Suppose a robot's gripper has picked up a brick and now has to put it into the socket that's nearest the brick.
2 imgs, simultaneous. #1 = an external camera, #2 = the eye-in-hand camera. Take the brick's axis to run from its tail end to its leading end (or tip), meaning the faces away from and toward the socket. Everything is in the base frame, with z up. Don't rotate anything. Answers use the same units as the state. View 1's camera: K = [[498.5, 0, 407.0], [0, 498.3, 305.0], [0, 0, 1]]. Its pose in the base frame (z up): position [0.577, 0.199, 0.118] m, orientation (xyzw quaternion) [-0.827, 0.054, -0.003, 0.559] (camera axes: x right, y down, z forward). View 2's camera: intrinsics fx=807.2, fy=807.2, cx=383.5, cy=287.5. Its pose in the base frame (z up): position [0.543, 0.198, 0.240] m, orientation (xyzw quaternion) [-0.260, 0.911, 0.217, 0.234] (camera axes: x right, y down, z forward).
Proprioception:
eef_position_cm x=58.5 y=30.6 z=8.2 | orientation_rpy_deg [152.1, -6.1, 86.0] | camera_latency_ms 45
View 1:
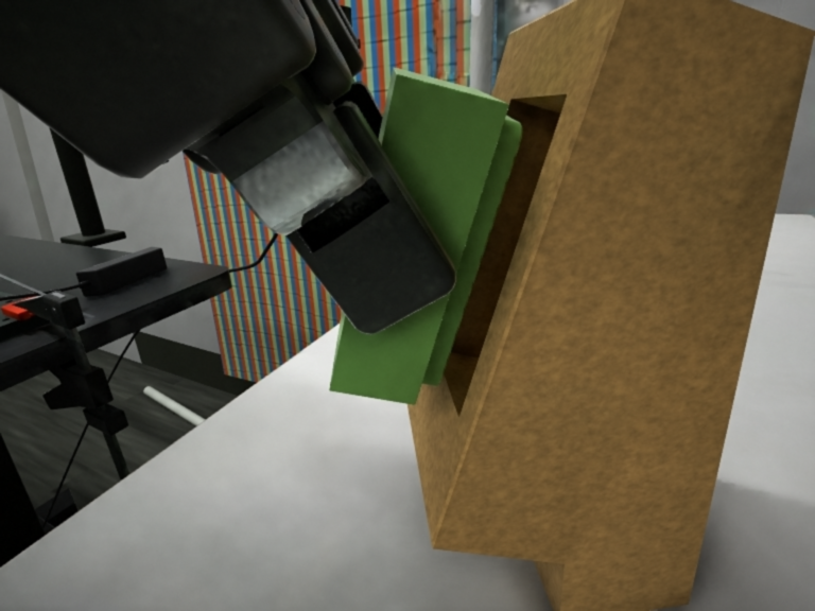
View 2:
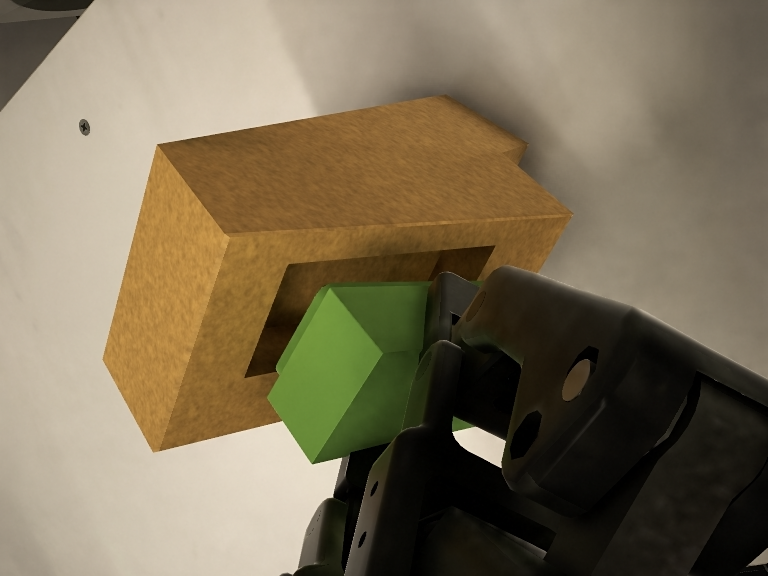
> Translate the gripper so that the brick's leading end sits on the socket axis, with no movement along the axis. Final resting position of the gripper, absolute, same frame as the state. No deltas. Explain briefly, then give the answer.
Now at x=58.5 y=30.6 z=8.2
Move by x=0.0 y=-0.2 z=0.1
x: 58.5 + 0.0 = 58.5
y: 30.6 - 0.2 = 30.4
z: 8.2 + 0.1 = 8.3
Final answer: x=58.5 y=30.4 z=8.3
